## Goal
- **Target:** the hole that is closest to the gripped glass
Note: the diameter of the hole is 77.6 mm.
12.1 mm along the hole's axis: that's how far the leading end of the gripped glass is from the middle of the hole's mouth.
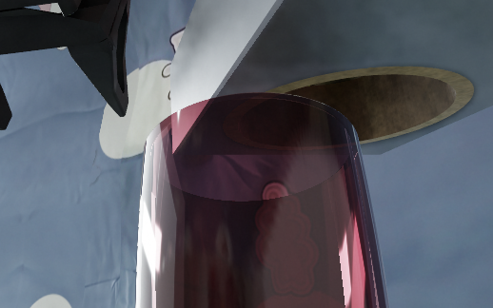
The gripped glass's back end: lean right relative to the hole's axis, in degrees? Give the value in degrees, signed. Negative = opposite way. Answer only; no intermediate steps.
1
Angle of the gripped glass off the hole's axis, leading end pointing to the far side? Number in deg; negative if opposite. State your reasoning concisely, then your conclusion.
If it were straight, the gripped glass would be seen about 77° from end-on
It's seen about 60° from end-on
Its back end leans 77 - 60 = 17° to the near side, so its leading end points to the far side
=> 17
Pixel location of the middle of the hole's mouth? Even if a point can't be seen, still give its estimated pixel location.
(342, 118)
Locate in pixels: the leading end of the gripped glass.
(251, 158)
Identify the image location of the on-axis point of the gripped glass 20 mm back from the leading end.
(254, 209)
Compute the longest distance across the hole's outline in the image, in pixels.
221 px
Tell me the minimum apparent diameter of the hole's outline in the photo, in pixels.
65 px
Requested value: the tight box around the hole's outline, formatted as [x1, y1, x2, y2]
[237, 74, 455, 146]
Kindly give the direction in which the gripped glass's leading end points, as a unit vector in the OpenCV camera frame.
[-0.05, -0.81, 0.58]
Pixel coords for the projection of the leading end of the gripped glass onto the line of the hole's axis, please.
(347, 150)
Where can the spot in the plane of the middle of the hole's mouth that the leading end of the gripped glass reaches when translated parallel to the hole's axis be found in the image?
(248, 126)
